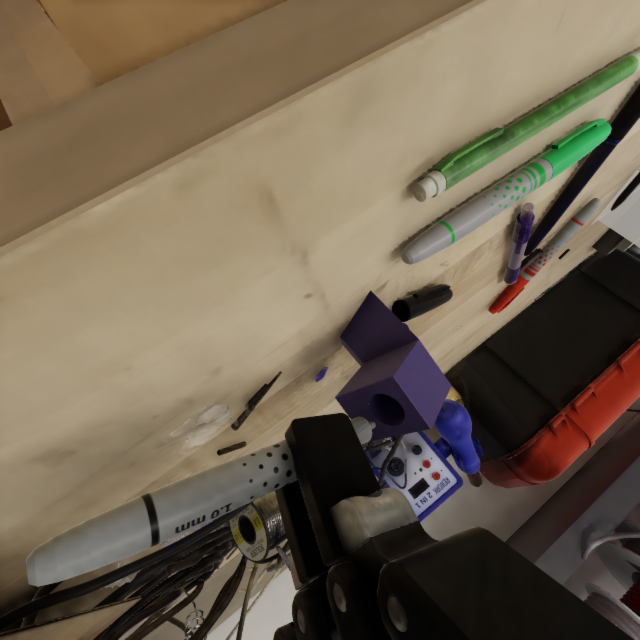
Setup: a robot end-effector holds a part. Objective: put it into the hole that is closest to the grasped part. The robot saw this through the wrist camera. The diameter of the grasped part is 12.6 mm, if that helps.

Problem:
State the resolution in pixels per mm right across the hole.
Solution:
2.6
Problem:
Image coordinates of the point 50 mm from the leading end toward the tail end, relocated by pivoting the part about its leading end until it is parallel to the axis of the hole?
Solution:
[298, 539]
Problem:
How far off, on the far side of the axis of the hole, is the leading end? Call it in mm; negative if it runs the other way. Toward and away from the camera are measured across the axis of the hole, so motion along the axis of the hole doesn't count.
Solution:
1.0
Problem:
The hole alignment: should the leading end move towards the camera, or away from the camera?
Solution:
towards
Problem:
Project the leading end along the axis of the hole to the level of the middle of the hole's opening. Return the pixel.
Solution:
[383, 410]
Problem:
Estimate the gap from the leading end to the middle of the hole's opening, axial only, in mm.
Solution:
8.7 mm
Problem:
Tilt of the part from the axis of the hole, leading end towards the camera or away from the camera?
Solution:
away
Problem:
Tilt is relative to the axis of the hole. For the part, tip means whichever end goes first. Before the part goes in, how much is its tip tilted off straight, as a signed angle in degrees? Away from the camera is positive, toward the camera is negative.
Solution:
+9°
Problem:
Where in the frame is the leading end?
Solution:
[374, 424]
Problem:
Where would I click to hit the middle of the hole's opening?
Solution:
[386, 409]
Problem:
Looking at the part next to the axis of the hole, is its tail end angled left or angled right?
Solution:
left
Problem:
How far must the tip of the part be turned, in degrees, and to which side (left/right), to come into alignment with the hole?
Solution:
23 degrees, left
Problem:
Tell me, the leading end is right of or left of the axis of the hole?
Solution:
left
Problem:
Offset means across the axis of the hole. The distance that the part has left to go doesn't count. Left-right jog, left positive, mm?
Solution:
-0.8 mm
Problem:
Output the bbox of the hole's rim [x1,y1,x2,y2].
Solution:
[368, 393, 405, 425]
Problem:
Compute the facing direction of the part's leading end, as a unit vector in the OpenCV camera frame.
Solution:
[0.77, -0.09, 0.64]
